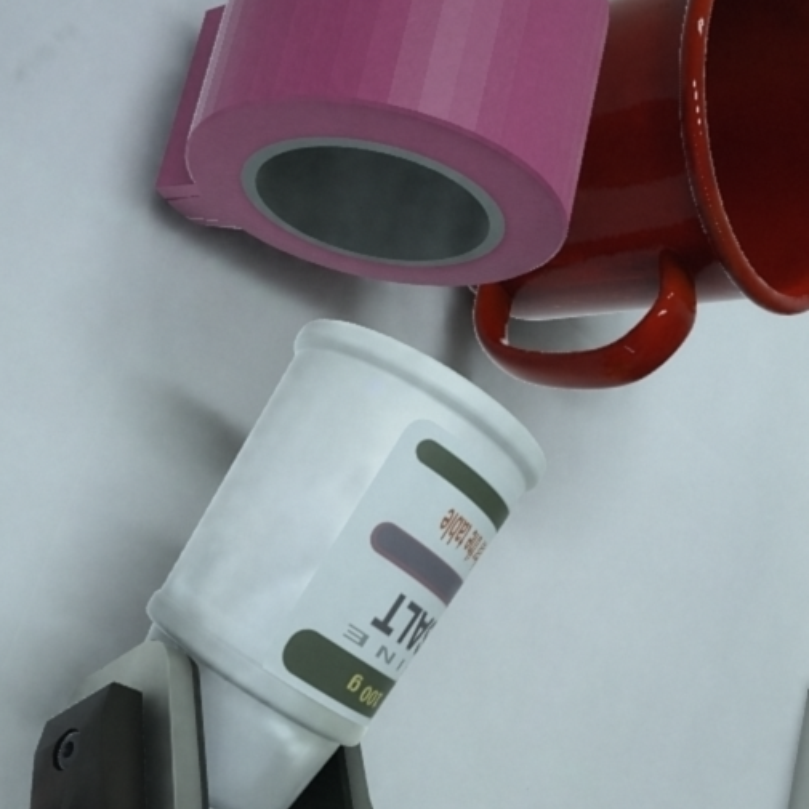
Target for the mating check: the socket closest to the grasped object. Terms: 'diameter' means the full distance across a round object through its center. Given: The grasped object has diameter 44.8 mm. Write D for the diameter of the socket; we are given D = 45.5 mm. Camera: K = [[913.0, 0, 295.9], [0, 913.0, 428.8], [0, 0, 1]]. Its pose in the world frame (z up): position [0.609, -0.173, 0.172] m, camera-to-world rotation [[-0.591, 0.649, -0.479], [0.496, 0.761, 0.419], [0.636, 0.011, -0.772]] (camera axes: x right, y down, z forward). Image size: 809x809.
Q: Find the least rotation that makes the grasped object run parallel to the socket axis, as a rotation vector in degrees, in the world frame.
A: [7, -11, 15]
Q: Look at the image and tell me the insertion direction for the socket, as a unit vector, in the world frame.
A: [-0.85, -0.53, 0.00]
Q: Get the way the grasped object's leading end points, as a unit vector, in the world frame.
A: [-0.93, -0.29, 0.22]
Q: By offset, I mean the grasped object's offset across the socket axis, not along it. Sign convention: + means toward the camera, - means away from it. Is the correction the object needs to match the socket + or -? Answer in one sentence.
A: The correction is -.
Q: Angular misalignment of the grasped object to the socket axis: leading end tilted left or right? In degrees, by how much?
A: right, 20 degrees
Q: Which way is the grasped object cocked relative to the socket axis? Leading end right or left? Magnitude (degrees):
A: right, 20 degrees
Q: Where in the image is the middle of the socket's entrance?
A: (370, 209)
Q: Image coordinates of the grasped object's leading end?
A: (423, 397)
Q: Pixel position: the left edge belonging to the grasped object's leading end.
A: (308, 325)
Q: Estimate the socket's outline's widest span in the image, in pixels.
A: 238 px
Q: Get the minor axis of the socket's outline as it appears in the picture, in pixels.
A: 104 px
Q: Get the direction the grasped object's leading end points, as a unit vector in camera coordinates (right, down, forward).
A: [0.55, -0.82, 0.16]
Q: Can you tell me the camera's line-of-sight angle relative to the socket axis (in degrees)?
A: 65 degrees
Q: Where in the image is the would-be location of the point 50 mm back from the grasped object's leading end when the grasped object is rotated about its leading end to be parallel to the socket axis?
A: (354, 709)
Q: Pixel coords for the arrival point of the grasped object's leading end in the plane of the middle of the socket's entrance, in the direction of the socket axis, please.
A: (471, 180)
